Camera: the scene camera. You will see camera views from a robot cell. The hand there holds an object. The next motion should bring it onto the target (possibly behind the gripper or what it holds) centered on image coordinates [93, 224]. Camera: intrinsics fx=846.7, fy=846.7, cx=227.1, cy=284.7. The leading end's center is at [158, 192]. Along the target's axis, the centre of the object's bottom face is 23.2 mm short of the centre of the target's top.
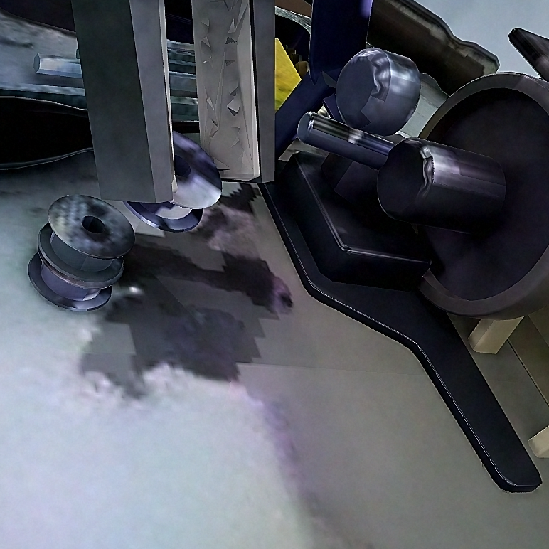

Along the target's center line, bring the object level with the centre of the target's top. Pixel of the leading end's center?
[119, 266]
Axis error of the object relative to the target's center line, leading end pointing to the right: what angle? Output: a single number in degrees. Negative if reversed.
-7
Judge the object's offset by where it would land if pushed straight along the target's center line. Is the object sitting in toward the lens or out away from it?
in
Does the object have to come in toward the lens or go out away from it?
out
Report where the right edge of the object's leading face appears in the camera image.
[200, 219]
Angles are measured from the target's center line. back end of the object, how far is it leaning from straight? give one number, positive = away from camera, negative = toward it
-6°
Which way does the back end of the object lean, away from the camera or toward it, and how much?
Toward the camera, 6 degrees.
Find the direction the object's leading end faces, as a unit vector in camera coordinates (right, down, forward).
[-0.52, 0.55, 0.65]
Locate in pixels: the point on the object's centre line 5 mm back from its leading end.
[169, 177]
